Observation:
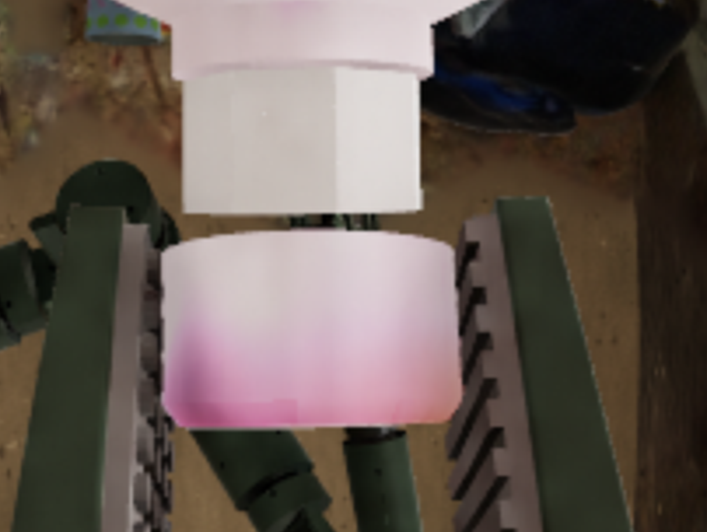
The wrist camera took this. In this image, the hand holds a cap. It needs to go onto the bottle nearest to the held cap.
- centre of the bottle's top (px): [305, 212]
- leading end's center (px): [308, 258]
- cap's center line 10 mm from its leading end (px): [311, 363]
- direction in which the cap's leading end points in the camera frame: [-0.03, -0.92, 0.39]
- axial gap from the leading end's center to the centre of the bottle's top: 4.5 mm
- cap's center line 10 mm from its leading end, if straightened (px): [310, 362]
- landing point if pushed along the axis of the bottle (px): [307, 211]
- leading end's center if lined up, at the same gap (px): [306, 259]
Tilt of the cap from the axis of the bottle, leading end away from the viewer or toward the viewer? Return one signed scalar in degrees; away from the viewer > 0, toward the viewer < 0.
14
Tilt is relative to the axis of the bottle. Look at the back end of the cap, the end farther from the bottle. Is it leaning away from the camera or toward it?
Toward it
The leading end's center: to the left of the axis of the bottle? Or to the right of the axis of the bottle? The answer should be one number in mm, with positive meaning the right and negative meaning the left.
0.3
